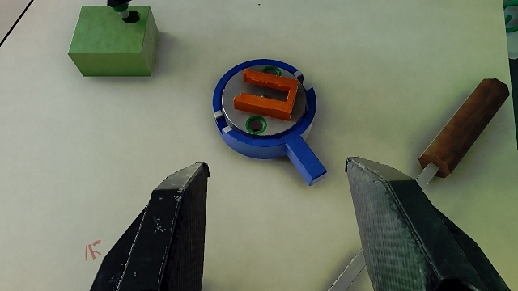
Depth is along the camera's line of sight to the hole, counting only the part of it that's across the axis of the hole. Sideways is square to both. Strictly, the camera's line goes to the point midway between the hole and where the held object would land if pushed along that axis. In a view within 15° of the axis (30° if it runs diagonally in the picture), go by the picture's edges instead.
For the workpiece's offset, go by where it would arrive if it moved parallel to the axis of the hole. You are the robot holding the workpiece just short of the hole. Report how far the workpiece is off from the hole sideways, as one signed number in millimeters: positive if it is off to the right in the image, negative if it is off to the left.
-4 mm
